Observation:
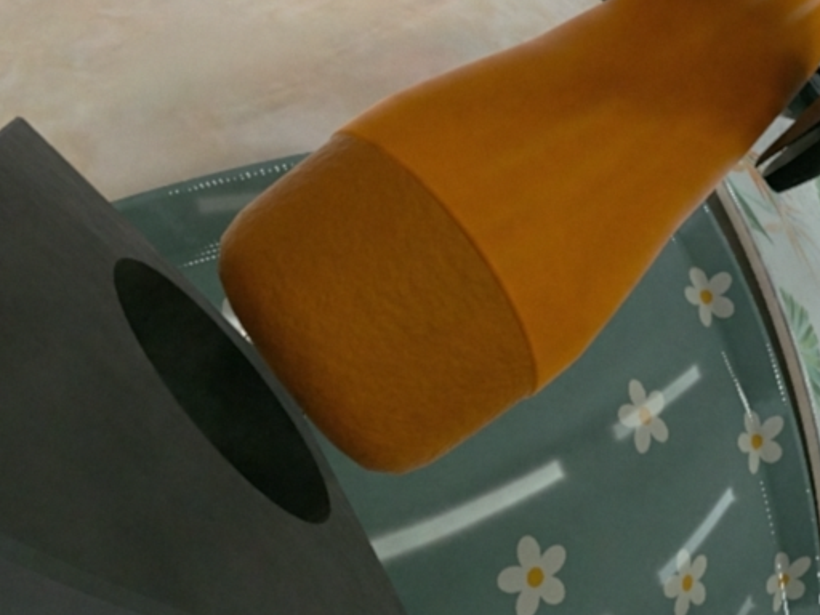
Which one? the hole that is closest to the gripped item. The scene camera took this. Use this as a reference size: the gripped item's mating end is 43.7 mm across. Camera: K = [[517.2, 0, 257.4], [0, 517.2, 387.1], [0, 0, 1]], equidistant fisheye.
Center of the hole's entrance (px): [231, 383]
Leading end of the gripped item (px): [280, 378]
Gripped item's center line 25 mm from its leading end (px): [421, 273]
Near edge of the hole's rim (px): [185, 412]
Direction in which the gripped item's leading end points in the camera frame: [-0.79, 0.59, 0.17]
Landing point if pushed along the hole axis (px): [247, 404]
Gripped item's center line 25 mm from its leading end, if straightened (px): [420, 270]
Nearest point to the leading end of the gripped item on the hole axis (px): [263, 357]
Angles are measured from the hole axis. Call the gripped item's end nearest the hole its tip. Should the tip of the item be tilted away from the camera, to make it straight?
Yes
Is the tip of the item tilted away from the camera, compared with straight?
No
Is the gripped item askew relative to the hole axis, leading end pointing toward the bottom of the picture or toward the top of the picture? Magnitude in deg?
1 degree up
